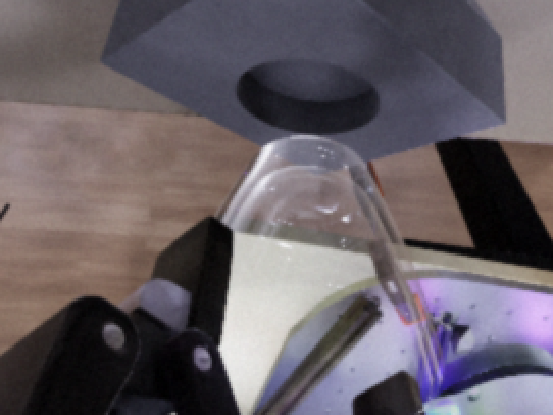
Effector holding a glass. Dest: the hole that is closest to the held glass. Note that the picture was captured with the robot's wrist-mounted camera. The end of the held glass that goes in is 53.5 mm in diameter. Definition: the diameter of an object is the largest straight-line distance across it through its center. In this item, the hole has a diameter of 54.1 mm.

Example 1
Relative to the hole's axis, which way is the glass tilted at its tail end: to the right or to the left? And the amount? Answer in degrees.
Right, 3 deg

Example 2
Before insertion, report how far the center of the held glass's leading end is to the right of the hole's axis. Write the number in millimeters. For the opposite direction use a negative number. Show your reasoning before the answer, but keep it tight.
Leading end at (306, 184), hole at (307, 100)
Gap along the axis ≈ 29.5 mm
Pushed straight in, it lands at (314, 113)
Its miss has a component of 8.0 px to the right
Scale that way ≈ 2.63 px/mm
Offset = 8.0 / 2.63 = 3.0 mm
=> +3.0

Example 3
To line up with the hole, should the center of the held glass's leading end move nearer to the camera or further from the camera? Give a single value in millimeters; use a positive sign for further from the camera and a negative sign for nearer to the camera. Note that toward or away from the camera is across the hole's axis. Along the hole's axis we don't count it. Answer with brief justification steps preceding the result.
Leading end at (306, 184), hole at (307, 100)
Gap along the axis ≈ 29.5 mm
Pushed straight in, it lands at (314, 113)
Its miss has a component of 11.9 px further from the camera
Scale that way ≈ 1.3 px/mm
Offset = 11.9 / 1.3 = 9.2 mm
=> -9.2

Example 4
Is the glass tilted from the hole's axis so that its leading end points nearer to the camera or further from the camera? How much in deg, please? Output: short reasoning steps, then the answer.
If it were straight, the glass would be seen about 68° from end-on
It's seen about 41° from end-on
Its tail end leans 68 - 41 = 27° nearer to the camera, so its leading end points further from the camera
=> Further, 27 deg

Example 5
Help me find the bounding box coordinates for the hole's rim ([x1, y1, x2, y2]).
[236, 58, 380, 134]

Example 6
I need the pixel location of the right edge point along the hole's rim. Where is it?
(379, 109)

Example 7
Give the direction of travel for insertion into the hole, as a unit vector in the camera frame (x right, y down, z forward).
[0.10, -0.89, 0.45]

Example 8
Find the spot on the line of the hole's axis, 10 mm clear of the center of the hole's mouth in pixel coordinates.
(304, 124)

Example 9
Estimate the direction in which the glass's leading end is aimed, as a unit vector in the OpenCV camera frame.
[0.01, -0.59, 0.81]

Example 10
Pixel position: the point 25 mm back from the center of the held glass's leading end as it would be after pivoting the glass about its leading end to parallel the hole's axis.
(298, 250)

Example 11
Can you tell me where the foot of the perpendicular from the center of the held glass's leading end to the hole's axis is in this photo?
(298, 173)

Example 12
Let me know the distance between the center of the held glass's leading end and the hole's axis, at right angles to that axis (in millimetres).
9.6 mm
